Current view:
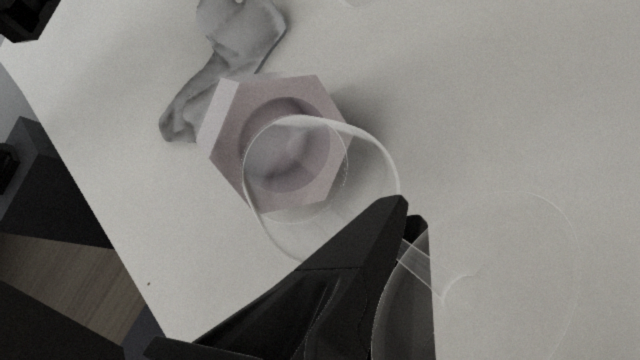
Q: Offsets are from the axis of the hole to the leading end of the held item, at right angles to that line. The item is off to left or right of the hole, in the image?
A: Left
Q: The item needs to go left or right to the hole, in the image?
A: Right
